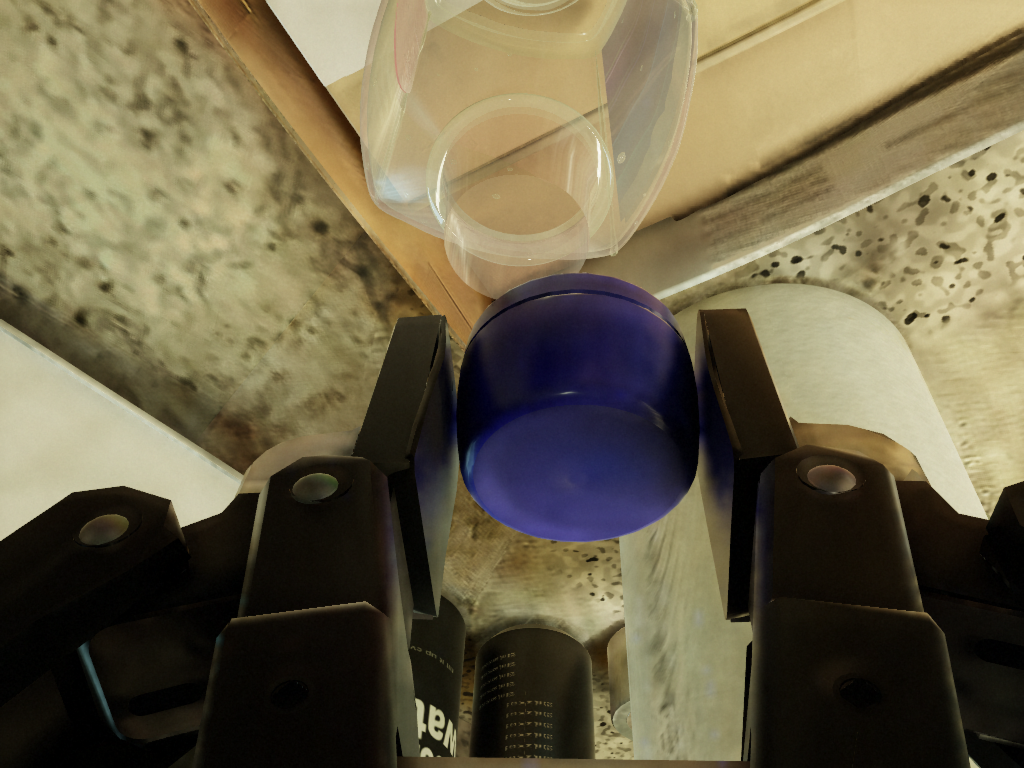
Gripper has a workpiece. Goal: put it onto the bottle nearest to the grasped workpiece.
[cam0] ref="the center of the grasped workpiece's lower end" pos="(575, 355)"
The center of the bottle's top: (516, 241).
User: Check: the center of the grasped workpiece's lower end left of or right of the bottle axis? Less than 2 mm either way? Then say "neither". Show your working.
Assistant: Leading end at (575, 355), bottle at (516, 241)
Gap along the axis ≈ 25.5 mm
Pushed straight on, it lands at (572, 256)
Its miss has a component of 55.5 px right
Scale that way ≈ 6.4 px/mm
Offset = 55.5 / 6.4 = 8.7 mm
Answer: Right
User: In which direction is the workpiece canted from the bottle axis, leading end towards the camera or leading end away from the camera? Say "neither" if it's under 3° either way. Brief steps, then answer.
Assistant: If it were straight, the workpiece would be seen about 37° from end-on
It's seen about 43° from end-on
Its back end leans 43 - 37 = 6° away from the camera, so its leading end points towards the camera
Answer: Towards
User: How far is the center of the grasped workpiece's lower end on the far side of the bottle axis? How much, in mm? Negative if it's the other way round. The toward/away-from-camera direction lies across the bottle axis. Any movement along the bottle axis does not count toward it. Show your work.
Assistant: Leading end at (575, 355), bottle at (516, 241)
Gap along the axis ≈ 25.5 mm
Pushed straight on, it lands at (572, 256)
Its miss has a component of 14.5 px away from the camera
Scale that way ≈ 5.53 px/mm
Offset = 14.5 / 5.53 = 2.6 mm
Answer: 2.6
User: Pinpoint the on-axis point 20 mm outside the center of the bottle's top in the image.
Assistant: (512, 315)
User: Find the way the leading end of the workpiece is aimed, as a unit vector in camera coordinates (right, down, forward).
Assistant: [0.03, -0.70, 0.71]
